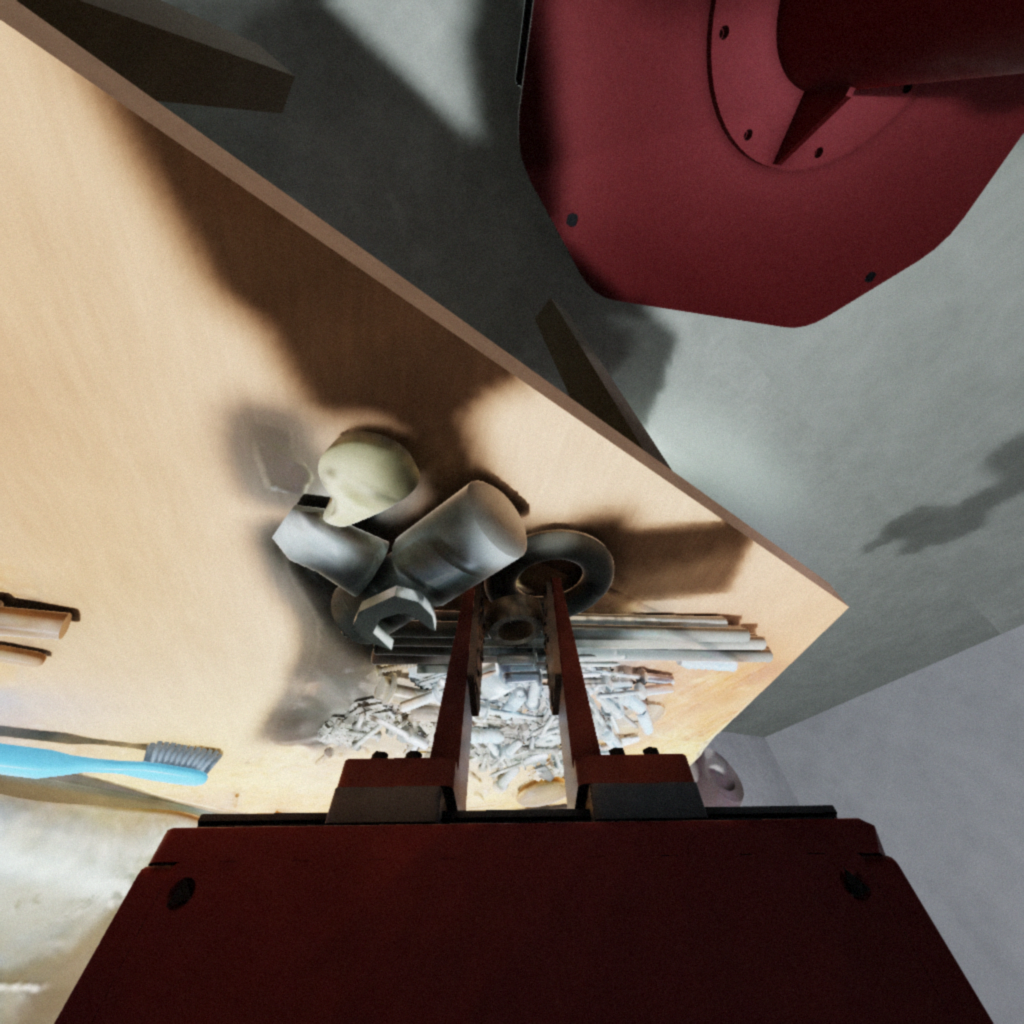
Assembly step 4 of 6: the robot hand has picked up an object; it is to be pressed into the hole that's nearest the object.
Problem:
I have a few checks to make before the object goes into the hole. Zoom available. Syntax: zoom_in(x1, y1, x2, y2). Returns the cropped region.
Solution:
zoom_in(350, 430, 640, 720)
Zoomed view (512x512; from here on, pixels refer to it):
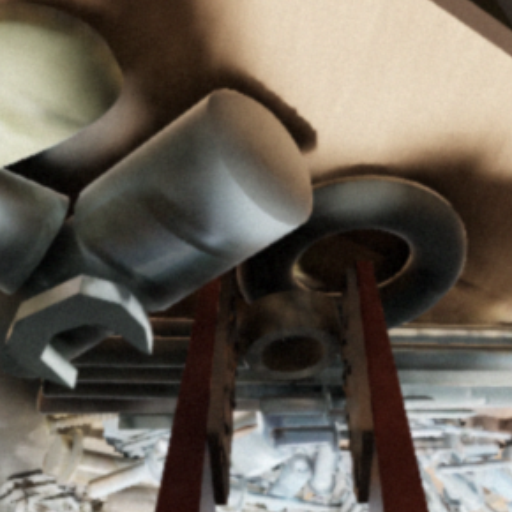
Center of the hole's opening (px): (356, 280)
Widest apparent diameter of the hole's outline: 151 px
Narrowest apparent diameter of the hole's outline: 93 px
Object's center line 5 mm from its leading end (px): (290, 341)
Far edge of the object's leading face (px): (294, 349)
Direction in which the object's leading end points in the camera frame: [-0.11, -0.67, 0.73]
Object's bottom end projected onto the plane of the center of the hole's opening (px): (286, 309)
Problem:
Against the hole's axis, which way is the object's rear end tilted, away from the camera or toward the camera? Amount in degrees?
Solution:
1° away
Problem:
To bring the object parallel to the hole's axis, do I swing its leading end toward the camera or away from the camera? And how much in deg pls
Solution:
1° away
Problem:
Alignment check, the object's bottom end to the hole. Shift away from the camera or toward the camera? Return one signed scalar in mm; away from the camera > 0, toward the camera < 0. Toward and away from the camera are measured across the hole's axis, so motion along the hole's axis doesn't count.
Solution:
-6.2
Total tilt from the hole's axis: 1°
